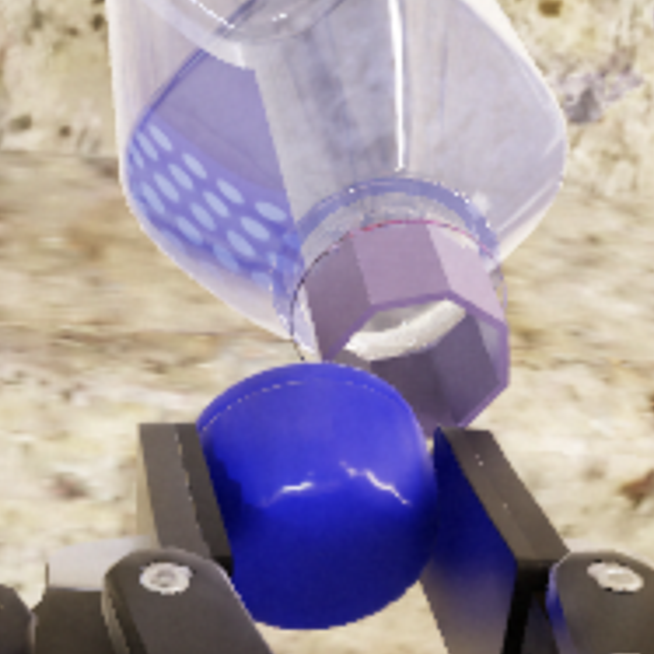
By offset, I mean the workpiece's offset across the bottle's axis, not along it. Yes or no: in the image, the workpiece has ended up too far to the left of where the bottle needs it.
Yes
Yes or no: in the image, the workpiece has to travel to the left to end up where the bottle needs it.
No
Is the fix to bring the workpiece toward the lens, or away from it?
Toward the lens, 3.6 mm.
